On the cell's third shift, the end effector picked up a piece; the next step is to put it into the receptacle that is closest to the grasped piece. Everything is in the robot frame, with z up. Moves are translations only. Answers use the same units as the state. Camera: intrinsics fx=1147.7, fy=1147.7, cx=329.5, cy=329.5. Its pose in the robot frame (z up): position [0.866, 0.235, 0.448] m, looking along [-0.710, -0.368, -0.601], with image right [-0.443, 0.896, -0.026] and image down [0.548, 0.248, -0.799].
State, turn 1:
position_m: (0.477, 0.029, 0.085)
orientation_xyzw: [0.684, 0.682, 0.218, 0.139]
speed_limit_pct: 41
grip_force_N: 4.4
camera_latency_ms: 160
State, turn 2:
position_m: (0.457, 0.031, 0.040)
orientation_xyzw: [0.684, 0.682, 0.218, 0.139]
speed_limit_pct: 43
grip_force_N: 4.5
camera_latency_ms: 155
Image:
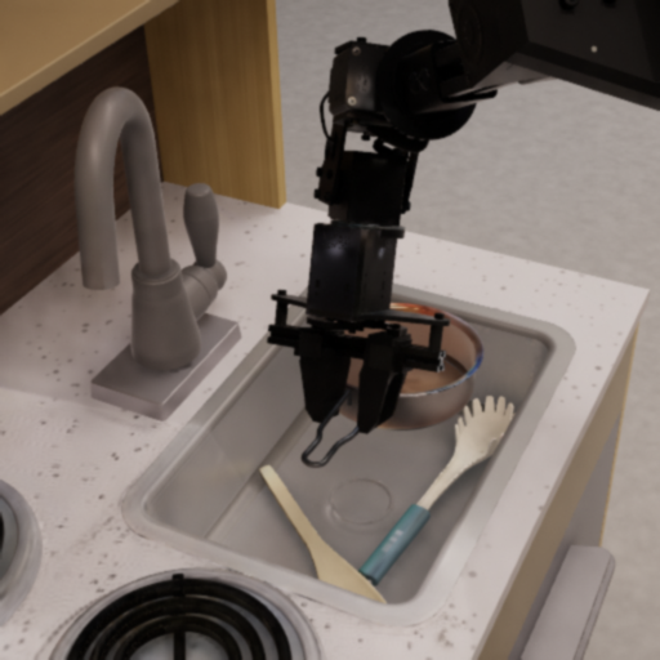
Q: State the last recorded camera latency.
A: 155 ms
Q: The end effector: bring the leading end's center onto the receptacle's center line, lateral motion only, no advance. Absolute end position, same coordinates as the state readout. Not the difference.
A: (0.475, 0.018, 0.040)
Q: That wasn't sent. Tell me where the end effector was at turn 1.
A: (0.477, 0.029, 0.085)
